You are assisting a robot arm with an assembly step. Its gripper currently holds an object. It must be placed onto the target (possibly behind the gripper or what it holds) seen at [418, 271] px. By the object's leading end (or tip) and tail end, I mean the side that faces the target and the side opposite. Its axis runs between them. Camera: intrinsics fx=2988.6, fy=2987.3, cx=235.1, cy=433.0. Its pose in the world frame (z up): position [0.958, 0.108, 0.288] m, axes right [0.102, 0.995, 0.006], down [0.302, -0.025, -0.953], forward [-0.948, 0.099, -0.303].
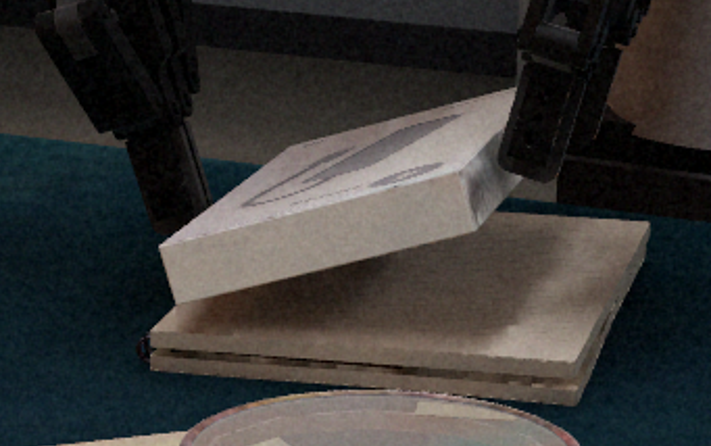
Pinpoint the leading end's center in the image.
[383, 211]
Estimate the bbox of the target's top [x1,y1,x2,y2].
[148, 197, 652, 362]
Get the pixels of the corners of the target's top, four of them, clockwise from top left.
[148, 330], [289, 197], [652, 221], [576, 362]
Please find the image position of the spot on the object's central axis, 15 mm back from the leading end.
[372, 173]
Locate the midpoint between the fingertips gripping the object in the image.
[543, 161]
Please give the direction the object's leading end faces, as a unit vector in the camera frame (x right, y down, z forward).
[0.28, 0.94, 0.20]
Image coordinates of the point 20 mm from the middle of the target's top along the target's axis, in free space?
[419, 219]
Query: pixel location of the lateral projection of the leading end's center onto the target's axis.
[420, 207]
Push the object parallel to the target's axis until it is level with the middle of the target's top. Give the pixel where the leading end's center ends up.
[382, 277]
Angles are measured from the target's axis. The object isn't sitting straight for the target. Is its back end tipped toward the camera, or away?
Away
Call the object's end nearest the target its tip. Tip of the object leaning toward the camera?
Yes
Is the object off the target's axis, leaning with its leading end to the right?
yes
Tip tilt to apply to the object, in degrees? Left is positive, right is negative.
+17.1°
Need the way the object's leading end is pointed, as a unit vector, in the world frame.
[0.13, 0.28, -0.95]
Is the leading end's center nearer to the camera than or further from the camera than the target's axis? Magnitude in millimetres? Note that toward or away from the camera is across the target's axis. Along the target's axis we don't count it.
Unclear from this view: somewhere between 17.0 mm nearer and 3.0 mm nearer. A closer look or another angle would help.
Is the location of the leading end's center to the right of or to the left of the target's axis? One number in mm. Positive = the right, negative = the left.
-13.4
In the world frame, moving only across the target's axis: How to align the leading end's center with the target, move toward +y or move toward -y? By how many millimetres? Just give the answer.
+y, 14.6 mm
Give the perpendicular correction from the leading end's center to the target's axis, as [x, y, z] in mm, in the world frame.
[-6.7, 14.6, 0.0]
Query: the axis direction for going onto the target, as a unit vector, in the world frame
[0.00, 0.00, -1.00]
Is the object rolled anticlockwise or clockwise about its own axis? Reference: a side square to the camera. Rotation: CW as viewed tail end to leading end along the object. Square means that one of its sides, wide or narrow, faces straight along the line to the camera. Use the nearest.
clockwise
